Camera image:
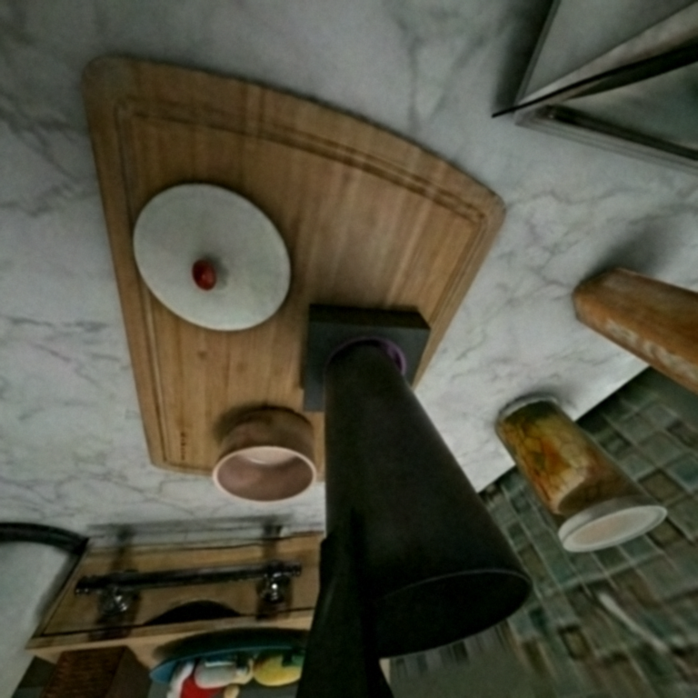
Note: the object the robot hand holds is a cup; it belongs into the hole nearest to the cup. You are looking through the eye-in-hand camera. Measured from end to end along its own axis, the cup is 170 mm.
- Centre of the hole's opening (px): (364, 373)
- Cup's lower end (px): (360, 377)
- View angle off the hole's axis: 41°
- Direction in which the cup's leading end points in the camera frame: [-0.14, -0.51, 0.85]
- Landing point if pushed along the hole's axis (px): (359, 375)
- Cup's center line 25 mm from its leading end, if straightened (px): (364, 396)

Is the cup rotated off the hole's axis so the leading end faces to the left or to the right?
Left

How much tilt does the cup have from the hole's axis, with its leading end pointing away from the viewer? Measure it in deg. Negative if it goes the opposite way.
3

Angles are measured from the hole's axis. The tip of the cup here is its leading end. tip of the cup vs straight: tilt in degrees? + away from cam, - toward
+3°
